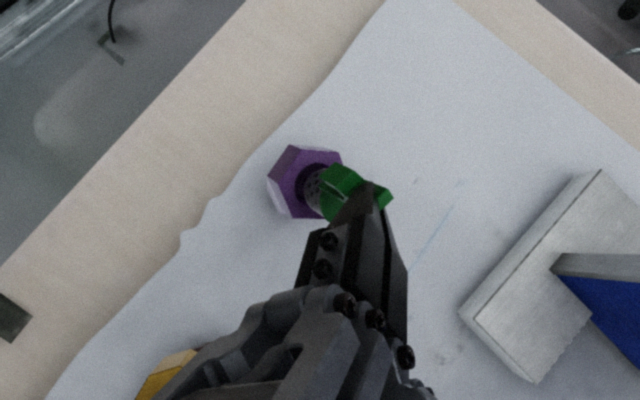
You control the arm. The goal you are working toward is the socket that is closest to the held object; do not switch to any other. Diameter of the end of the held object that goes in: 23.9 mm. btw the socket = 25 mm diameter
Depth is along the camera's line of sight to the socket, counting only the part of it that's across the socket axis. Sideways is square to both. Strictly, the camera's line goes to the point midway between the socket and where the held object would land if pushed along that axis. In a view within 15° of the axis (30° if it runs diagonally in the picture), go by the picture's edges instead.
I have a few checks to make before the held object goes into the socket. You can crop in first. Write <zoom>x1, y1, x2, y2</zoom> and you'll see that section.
<zoom>270, 110, 460, 300</zoom>
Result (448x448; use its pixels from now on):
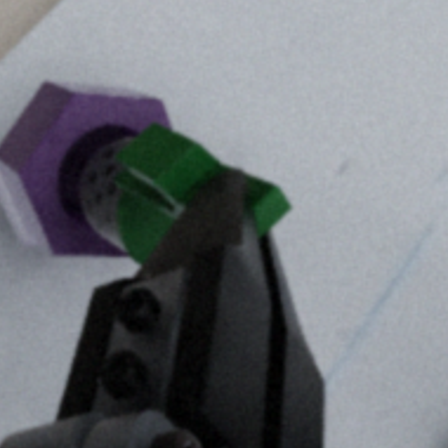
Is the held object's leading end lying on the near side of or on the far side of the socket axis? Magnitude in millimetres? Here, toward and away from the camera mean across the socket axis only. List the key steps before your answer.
Leading end at (120, 184), socket at (109, 178)
Gap along the axis ≈ 2.1 mm
Pushed straight in, it lands at (116, 182)
Its miss has a component of 8.1 px to the far side
Scale that way ≈ 3.88 px/mm
Offset = 8.1 / 3.88 = 2.1 mm
Final answer: far side, 2.1 mm
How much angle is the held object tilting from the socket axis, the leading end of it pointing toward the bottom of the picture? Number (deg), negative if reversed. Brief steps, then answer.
Leading end at (120, 184)
50 mm back along its center line: (237, 247)
If it were straight, that would be at (235, 250)
The difference has a component of 3.6 px toward the top of the picture
At about 5.62 px/mm, that's 3.6 / 5.62 = 0.6 mm
Its rear end leans asin(0.6 / 50) = 1° that way, so its leading end points toward the bottom of the picture
Final answer: 1
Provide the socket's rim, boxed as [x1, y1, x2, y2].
[57, 124, 158, 231]
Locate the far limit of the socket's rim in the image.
(150, 202)
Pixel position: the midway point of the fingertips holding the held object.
(234, 174)
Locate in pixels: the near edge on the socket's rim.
(65, 153)
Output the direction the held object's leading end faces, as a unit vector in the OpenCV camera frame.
[-0.41, -0.25, 0.88]
